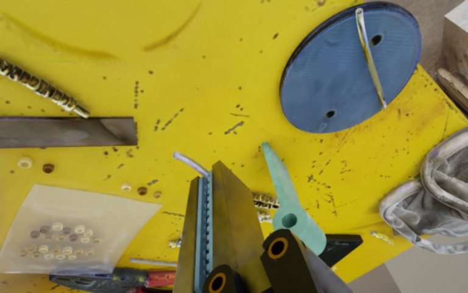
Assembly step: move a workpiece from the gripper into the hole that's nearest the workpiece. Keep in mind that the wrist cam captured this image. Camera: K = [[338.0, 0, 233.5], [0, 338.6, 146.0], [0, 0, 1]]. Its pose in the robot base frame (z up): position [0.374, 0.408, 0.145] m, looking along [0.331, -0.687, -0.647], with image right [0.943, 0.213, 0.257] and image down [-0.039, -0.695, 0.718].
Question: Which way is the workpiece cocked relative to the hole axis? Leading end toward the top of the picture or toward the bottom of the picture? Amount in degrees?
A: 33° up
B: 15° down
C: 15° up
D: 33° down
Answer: B

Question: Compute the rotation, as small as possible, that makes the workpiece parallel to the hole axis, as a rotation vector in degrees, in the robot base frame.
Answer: [15, 13, -11]

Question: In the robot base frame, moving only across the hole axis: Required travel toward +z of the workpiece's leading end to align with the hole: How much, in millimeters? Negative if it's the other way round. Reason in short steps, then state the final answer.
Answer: Move to the right ≈ 7.2 mm, along [0.72, 0.63, 0.29]
Move toward the bottom of the picture ≈ -6.9 mm, along [-0.22, -0.19, 0.96]
z: 7.2 × 0.29 + -6.9 × 0.96 = -4.5 mm
Answer: -4.5

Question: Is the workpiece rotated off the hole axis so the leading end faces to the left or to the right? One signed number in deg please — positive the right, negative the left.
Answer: 16

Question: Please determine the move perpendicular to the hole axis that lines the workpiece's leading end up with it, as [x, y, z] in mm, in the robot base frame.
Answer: [6.7, 5.9, -4.5]

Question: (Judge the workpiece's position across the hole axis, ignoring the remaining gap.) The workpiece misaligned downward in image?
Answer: Yes

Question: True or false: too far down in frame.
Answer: True
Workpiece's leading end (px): x=260, y=219
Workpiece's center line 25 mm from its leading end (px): x=227, y=192
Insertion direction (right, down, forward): [0.46, 0.50, 0.73]
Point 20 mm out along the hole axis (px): x=276, y=207
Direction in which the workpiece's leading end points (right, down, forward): [0.67, 0.61, 0.43]
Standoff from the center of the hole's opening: 25.0 mm
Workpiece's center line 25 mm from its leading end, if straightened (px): x=238, y=200
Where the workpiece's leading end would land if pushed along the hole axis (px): x=278, y=234
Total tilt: 22°
